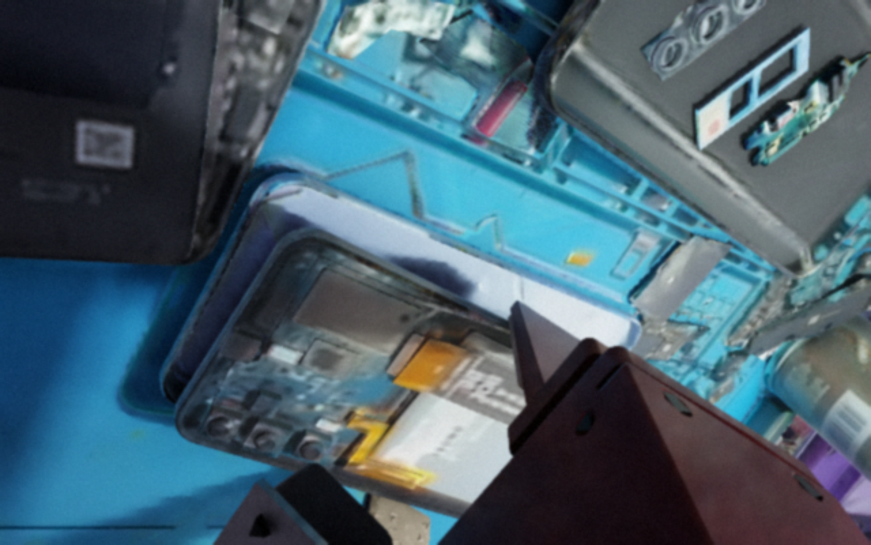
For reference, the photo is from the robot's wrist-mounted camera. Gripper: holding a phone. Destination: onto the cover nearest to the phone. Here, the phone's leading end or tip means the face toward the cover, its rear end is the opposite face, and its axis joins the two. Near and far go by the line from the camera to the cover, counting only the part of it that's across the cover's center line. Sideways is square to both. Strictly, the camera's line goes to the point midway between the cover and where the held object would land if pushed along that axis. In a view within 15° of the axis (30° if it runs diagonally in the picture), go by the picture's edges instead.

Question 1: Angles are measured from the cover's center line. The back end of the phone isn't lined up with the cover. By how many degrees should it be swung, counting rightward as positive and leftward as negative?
+9°
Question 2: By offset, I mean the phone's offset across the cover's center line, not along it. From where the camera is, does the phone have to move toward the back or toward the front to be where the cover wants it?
front
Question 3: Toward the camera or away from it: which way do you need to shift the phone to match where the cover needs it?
Toward
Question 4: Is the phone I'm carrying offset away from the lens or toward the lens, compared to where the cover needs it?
It's offset away from the lens.
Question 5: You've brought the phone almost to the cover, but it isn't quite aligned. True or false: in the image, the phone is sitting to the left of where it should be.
True
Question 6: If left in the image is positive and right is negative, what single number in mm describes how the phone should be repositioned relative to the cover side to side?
-4.6 mm
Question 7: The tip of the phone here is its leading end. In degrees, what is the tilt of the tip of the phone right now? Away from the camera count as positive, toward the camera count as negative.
+8°
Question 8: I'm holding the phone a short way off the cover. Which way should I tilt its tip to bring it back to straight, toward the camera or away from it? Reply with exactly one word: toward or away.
toward
